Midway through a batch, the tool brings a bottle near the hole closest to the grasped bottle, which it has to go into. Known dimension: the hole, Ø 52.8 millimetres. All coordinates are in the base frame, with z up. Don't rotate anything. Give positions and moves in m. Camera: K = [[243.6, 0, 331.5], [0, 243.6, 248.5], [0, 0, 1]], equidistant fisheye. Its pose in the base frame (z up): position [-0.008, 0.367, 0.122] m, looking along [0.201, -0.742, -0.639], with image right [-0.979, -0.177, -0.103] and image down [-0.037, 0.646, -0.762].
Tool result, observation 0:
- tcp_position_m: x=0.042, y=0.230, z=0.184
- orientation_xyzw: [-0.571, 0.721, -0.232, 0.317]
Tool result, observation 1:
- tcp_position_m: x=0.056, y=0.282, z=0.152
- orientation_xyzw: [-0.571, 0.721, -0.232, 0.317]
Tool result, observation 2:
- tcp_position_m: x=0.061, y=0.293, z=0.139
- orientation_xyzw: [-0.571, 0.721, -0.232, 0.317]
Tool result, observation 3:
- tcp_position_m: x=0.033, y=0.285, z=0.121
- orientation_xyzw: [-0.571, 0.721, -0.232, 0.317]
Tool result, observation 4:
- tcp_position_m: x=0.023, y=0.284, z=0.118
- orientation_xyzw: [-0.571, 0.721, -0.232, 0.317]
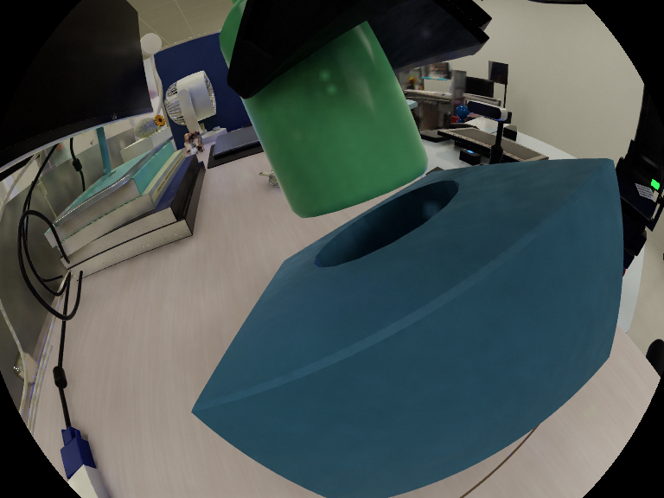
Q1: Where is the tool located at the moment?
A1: x=0.023, y=0.284, z=0.118
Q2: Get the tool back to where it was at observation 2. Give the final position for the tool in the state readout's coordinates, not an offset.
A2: x=0.061, y=0.293, z=0.139
